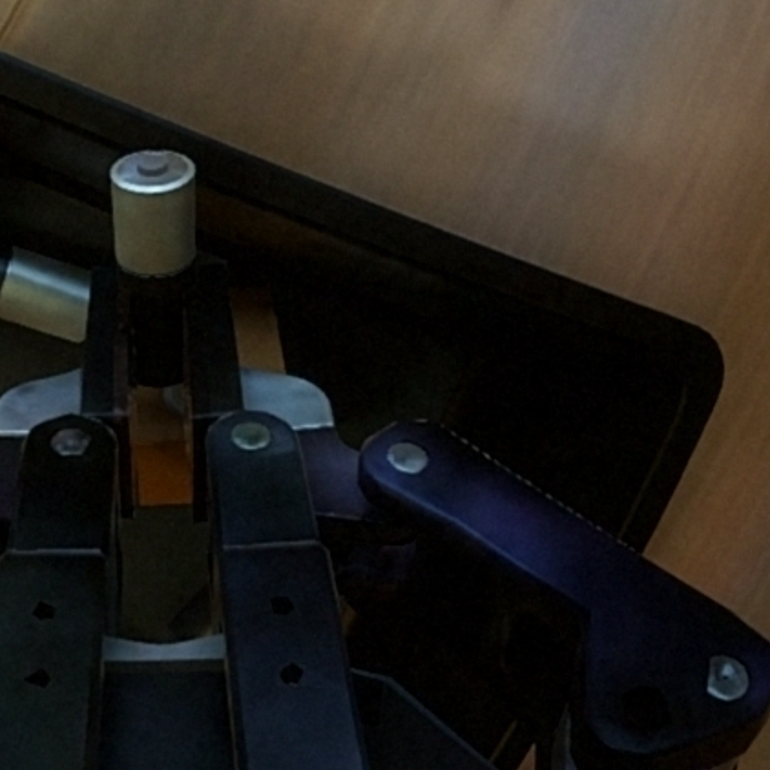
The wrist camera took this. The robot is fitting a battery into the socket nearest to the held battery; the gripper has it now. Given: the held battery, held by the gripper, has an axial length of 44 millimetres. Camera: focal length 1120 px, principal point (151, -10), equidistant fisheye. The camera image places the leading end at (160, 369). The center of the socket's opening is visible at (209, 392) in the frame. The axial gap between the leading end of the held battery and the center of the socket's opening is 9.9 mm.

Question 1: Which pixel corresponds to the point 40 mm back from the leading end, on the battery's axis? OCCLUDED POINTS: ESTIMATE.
(153, 183)

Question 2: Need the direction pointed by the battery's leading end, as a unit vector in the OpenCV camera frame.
[0.03, 0.87, 0.49]

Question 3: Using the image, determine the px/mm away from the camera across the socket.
4.4

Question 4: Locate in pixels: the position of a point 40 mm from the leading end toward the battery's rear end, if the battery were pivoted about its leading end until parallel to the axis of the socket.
(153, 185)

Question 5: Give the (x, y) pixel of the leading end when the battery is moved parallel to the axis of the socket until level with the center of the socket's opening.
(161, 406)

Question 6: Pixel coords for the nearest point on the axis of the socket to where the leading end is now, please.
(209, 355)

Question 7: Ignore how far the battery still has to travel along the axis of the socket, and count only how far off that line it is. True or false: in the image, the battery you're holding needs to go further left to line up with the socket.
False

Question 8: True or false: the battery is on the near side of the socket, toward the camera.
True

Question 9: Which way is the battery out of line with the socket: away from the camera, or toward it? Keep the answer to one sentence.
It is out of line toward the camera.

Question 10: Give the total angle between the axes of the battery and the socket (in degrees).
1 deg
